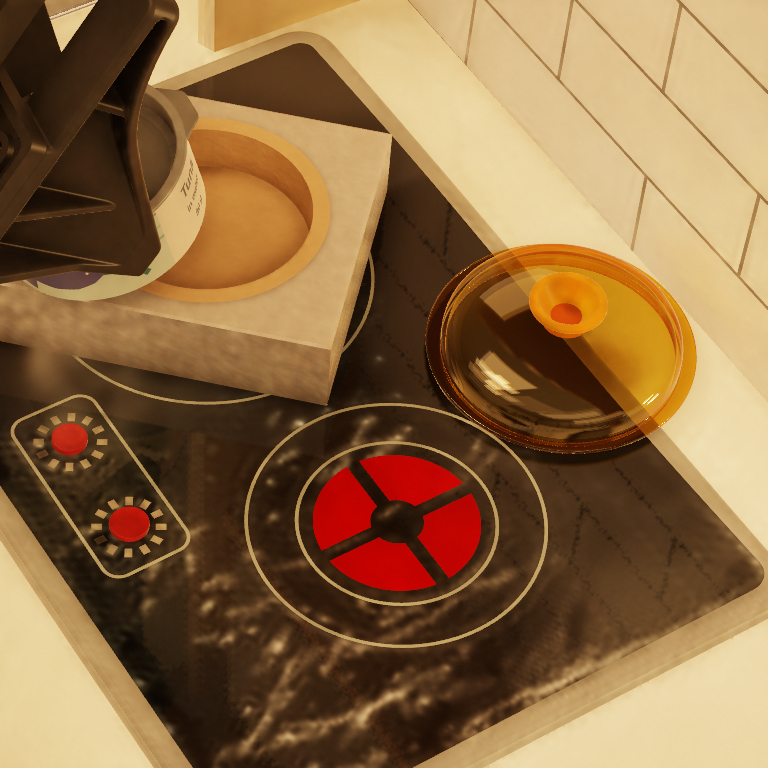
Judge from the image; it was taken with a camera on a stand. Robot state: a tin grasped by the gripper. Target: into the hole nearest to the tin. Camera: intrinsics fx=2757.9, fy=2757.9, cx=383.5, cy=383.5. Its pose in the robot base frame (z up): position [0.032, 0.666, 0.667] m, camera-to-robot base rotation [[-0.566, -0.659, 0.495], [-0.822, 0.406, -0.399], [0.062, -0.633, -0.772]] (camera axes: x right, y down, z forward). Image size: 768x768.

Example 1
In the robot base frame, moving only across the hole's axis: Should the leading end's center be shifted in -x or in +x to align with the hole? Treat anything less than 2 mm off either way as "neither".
-x

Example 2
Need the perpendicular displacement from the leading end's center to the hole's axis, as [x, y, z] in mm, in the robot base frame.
[-6.6, -32.7, 0.0]

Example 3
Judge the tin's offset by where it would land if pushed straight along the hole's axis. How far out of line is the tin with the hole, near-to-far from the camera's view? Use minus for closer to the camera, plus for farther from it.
-11.4 mm

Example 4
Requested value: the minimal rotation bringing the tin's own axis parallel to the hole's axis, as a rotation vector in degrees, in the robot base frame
[14, -4, 0]

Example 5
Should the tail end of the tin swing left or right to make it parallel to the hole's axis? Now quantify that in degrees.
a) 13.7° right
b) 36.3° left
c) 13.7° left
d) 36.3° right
a

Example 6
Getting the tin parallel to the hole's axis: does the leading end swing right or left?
left

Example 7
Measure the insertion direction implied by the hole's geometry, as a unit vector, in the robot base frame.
[0.00, 0.00, -1.00]

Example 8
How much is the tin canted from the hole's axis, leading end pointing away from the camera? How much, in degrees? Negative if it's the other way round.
4.3

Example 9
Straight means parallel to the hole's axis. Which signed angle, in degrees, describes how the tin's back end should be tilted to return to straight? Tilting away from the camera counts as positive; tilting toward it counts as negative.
+4.3°
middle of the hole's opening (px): [204, 207]
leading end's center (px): [103, 215]
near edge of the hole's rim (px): [206, 289]
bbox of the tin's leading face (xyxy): [1, 133, 205, 300]
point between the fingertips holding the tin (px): [107, 183]
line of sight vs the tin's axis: 40.8°
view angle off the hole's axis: 42.9°
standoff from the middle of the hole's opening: 8.6 mm
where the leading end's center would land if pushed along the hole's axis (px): [103, 234]
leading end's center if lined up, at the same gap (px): [204, 188]
